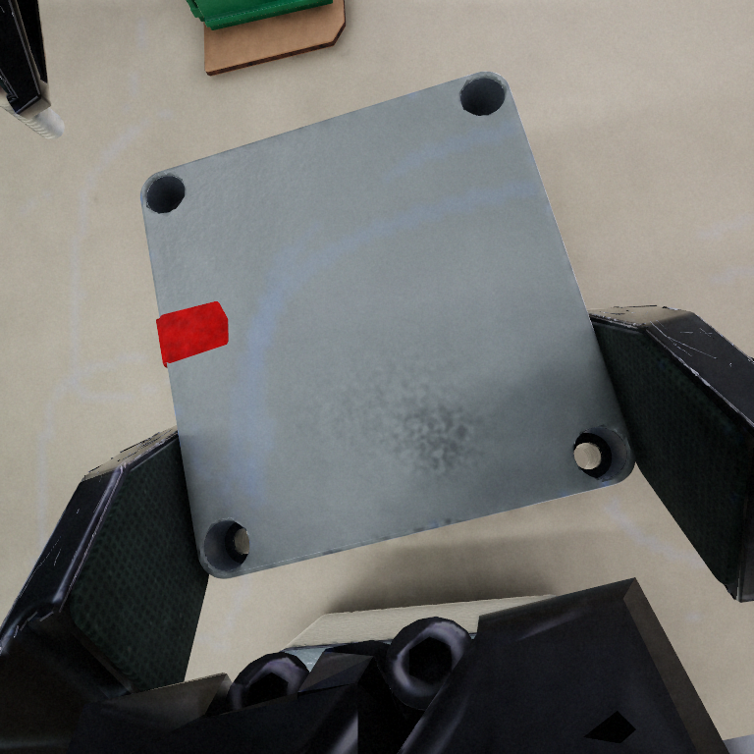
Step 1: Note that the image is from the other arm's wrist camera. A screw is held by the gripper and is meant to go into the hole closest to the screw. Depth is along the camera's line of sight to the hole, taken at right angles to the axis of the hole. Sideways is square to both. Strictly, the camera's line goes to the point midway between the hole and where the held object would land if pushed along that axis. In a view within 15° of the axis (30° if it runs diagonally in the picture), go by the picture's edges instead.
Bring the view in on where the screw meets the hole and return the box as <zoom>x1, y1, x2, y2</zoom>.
<zoom>0, 0, 300, 300</zoom>
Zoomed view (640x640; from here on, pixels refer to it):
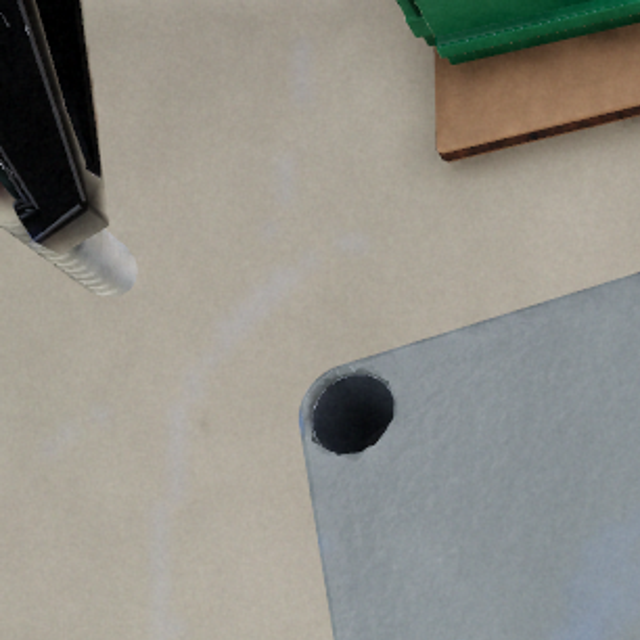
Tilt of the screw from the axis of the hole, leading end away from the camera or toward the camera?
Away
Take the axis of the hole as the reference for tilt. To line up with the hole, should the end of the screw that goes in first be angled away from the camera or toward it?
toward
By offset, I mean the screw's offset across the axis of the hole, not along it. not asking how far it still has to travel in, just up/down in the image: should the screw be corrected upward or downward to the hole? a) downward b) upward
b
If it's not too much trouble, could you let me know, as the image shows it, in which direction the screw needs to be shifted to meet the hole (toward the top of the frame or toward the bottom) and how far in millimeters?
Toward the top of the frame, 4.5 mm
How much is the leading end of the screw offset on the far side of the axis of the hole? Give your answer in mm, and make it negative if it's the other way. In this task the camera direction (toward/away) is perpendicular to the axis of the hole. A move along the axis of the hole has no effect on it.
3.7
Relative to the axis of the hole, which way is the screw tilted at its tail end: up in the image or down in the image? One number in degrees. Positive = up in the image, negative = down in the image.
-1
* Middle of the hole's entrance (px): (350, 411)
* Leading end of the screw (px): (114, 274)
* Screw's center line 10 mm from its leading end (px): (24, 204)
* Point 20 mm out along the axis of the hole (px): (211, 280)
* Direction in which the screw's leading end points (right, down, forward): [0.02, 0.02, 1.00]
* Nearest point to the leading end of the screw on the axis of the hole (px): (187, 257)
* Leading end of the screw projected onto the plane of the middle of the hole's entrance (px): (291, 424)
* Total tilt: 12°
